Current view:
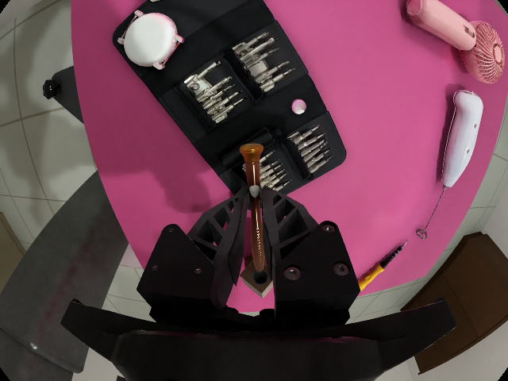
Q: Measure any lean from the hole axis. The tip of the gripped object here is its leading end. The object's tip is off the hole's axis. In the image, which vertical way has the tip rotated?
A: Down
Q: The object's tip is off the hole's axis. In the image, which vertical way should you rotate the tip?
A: Up
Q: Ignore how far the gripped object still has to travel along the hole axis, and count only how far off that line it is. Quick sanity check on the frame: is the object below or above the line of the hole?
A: Above
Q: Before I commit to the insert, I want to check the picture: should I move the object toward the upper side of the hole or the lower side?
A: Move it toward the lower side in the picture.
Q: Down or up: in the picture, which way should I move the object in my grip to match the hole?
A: down
